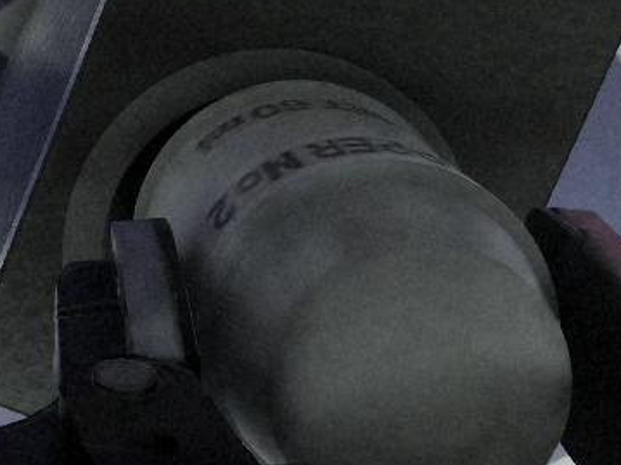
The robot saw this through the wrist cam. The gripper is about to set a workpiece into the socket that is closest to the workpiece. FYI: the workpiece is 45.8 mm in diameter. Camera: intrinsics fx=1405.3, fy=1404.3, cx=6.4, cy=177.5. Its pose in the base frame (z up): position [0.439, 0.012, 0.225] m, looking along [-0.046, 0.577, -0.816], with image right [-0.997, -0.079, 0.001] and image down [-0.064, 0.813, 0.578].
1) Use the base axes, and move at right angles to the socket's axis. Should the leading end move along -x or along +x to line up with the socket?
+x

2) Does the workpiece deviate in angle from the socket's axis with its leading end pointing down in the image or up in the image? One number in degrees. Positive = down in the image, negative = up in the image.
0

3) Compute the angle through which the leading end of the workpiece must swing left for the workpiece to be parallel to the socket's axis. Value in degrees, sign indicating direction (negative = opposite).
0

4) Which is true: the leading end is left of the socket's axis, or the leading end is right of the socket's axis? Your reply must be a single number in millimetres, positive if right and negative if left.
3.2

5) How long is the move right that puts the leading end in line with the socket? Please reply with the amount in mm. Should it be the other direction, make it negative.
-3.2

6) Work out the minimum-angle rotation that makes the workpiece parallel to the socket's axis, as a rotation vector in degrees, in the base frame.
[0, 0, 0]

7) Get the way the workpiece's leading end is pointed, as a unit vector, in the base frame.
[-0.06, 0.43, -0.90]

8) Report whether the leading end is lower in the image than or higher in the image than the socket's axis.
Higher

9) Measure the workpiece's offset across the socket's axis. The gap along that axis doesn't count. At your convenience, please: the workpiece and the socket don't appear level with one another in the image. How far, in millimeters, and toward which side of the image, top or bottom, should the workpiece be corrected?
Toward the bottom, 2.3 mm

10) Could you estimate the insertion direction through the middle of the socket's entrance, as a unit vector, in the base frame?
[-0.06, 0.44, -0.90]

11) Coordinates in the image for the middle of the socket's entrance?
(268, 254)

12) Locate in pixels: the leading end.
(292, 240)

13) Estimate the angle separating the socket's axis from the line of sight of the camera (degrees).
15 degrees

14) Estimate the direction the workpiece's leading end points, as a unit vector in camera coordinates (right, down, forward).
[0.02, -0.17, 0.99]

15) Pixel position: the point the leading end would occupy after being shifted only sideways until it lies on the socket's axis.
(269, 256)

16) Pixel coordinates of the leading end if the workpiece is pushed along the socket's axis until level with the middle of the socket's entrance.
(290, 238)

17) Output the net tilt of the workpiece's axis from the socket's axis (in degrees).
0 degrees

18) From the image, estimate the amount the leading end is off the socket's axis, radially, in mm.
3.9 mm
